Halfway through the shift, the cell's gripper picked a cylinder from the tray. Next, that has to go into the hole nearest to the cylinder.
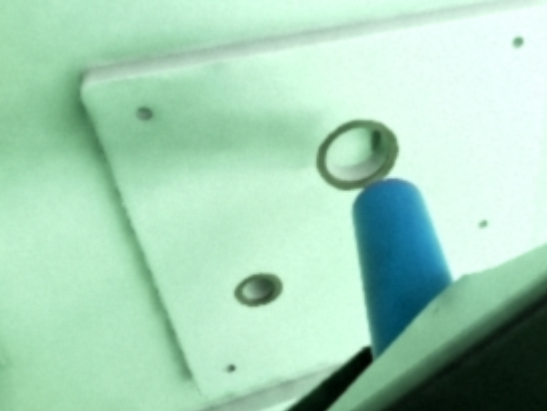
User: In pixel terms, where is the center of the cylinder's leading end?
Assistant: (388, 208)

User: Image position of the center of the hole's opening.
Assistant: (358, 155)

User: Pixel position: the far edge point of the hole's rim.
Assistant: (369, 178)

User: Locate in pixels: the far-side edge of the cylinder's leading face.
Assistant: (400, 236)

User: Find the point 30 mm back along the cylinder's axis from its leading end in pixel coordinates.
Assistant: (414, 307)

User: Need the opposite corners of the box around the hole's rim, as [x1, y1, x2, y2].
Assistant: [325, 127, 389, 182]

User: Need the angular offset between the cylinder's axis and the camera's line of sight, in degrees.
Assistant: 35 deg

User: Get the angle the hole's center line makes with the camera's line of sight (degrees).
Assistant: 38 deg

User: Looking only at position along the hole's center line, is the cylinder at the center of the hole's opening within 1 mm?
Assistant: No

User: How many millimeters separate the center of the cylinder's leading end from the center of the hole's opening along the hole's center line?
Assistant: 28 mm

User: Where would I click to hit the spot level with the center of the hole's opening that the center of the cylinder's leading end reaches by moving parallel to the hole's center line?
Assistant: (355, 140)

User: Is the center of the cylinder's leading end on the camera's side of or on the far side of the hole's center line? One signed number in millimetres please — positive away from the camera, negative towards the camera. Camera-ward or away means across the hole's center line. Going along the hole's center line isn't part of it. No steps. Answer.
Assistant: -5

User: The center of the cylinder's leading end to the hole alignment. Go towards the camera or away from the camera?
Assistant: Away

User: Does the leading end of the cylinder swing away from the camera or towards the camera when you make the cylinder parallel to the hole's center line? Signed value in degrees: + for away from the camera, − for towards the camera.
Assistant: -9

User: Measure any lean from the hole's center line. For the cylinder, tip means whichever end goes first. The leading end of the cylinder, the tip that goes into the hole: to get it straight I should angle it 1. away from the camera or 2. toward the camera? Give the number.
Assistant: 2

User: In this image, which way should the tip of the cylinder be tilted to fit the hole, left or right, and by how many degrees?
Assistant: Left, 6 degrees

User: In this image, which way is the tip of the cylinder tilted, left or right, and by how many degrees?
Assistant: Right, 6 degrees
